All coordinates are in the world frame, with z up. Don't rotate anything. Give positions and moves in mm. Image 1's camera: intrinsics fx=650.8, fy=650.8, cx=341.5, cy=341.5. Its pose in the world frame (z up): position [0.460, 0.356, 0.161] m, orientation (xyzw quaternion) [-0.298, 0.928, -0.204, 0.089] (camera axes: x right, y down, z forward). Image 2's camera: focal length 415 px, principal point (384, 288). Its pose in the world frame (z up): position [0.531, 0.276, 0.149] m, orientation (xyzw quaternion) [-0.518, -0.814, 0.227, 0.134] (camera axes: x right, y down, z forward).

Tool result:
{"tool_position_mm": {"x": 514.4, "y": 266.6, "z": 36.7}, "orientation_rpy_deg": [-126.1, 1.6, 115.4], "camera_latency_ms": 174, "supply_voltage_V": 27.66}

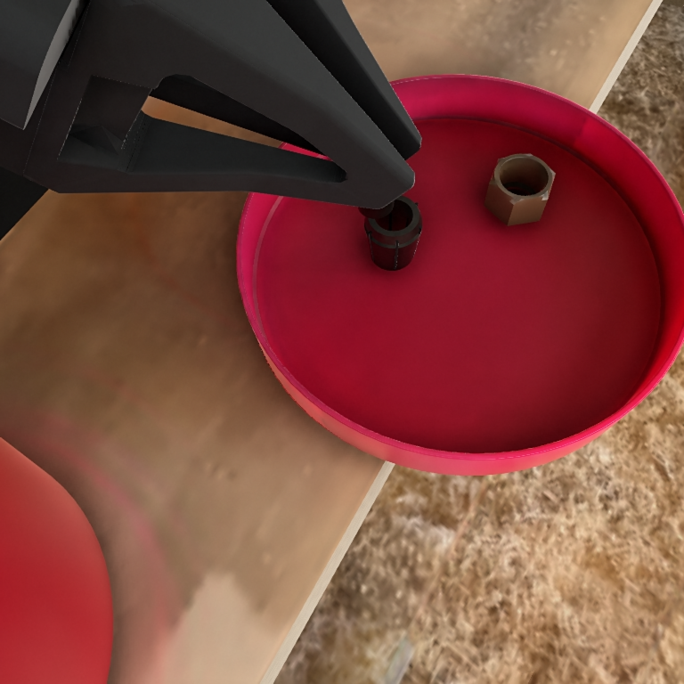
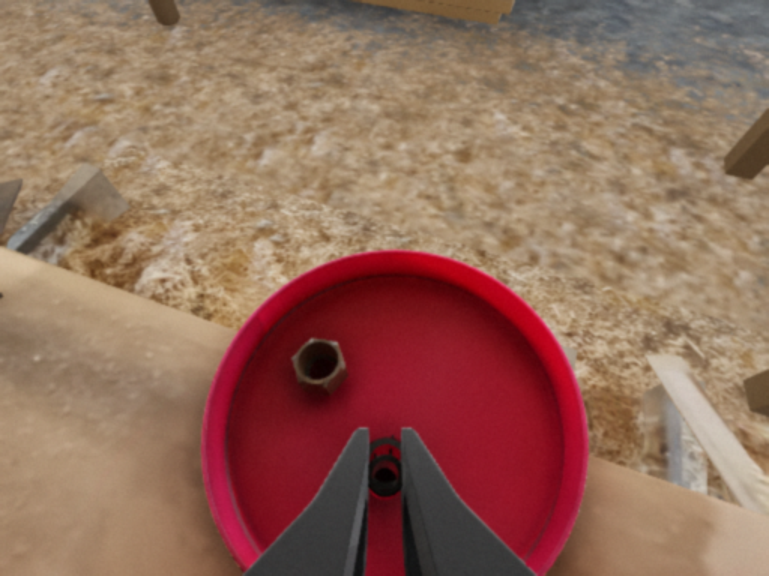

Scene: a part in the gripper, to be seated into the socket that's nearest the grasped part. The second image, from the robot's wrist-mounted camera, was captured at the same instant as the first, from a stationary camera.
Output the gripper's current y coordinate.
266.6
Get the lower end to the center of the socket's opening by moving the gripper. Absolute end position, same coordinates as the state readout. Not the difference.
{"x": 509.8, "y": 264.9, "z": 33.8}
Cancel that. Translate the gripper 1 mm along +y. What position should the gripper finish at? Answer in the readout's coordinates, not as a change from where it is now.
{"x": 514.4, "y": 267.6, "z": 36.7}
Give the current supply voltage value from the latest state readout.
27.66 V
